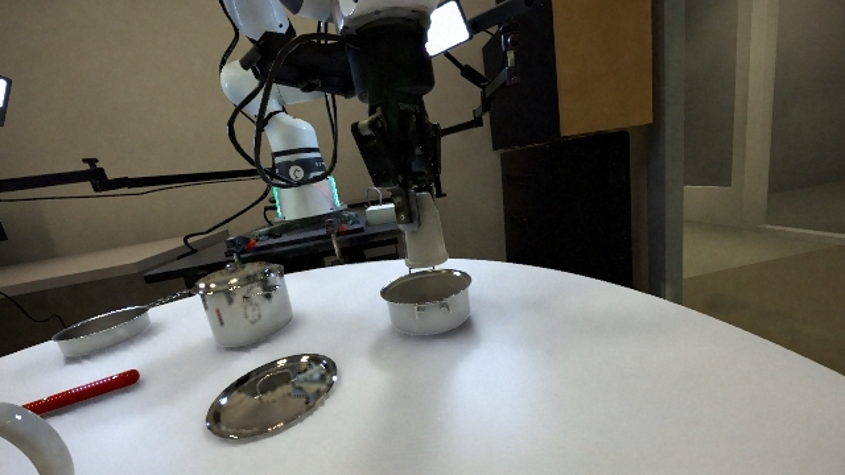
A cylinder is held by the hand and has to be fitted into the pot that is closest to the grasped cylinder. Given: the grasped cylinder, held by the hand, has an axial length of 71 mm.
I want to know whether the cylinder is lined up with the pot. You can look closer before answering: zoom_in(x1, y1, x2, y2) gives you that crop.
zoom_in(330, 180, 500, 350)
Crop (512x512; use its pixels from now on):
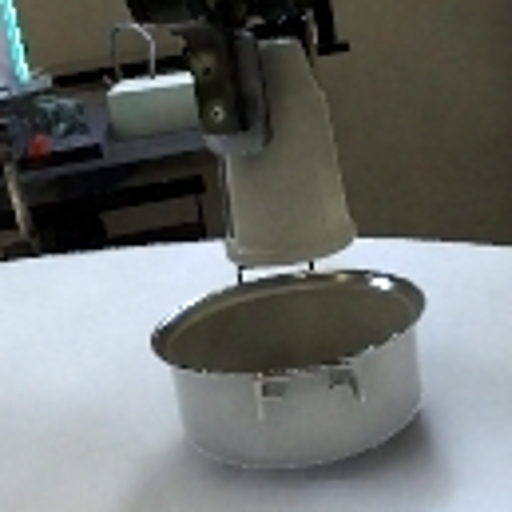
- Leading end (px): [291, 246]
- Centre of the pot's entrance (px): [287, 315]
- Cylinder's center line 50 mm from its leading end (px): [268, 106]
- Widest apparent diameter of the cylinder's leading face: 131 px
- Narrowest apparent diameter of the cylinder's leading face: 37 px
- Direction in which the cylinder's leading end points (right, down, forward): [0.16, 0.97, 0.21]
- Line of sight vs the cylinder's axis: 74°
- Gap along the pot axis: 27 mm
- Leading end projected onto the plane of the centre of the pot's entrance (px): [303, 320]
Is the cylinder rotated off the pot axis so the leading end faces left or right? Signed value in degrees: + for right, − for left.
0
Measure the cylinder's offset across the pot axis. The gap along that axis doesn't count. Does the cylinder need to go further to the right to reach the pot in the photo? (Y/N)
N
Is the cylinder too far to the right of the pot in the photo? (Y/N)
Y
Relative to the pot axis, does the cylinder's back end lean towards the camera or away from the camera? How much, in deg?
0°
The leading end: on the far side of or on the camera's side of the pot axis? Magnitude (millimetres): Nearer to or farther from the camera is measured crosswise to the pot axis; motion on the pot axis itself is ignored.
Hard to tell from this view: somewhere between 22 mm to the camera's side and 4 mm to the camera's side. A closer look or another angle would help.
